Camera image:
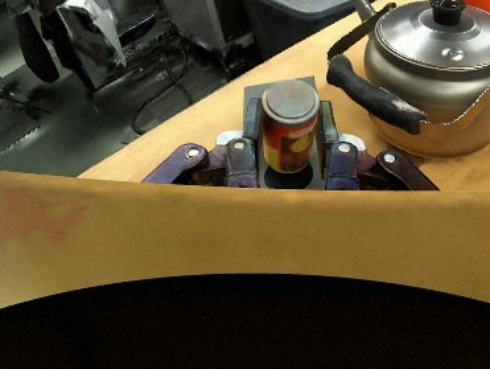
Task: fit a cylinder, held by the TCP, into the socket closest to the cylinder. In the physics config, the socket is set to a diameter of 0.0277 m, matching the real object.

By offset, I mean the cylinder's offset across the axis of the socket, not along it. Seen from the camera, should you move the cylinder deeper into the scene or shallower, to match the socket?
Shallower
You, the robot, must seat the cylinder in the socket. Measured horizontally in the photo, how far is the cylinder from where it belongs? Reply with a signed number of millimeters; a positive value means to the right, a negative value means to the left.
+2.0 mm
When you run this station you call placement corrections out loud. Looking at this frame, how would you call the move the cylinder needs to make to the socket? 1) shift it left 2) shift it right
1
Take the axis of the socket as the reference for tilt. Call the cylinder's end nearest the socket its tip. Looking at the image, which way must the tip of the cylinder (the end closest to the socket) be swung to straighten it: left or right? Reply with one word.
right
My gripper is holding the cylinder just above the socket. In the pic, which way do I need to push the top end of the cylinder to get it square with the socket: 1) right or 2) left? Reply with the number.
2
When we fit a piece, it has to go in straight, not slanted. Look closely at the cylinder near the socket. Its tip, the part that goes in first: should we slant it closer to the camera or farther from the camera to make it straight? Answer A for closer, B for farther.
A
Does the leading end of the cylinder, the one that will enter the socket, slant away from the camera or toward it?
away
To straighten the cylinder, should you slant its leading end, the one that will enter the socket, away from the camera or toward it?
toward
